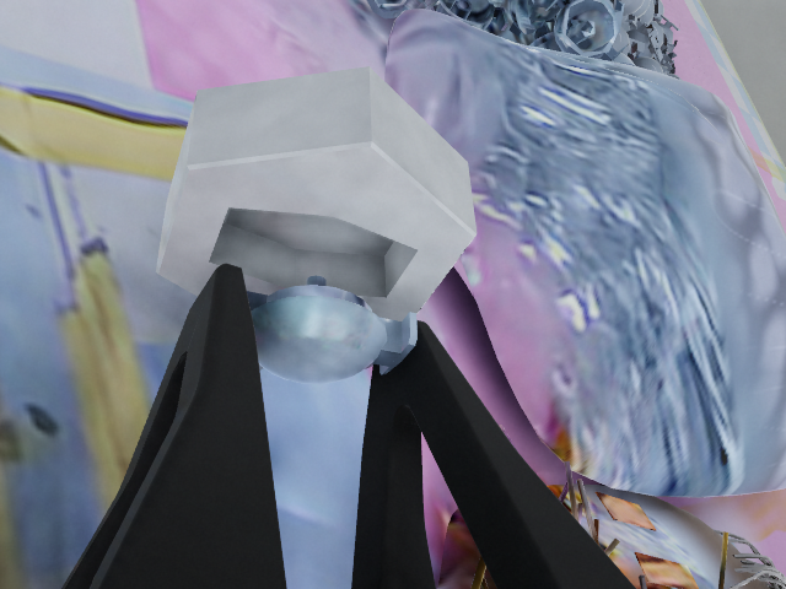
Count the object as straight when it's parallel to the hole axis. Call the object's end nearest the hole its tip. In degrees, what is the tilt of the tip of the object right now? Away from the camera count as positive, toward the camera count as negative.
-3°

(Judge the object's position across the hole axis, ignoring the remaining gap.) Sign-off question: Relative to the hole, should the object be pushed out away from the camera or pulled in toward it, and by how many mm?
In toward the camera, 2 mm

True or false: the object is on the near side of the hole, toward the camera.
False

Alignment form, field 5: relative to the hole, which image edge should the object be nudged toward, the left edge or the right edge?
Left edge
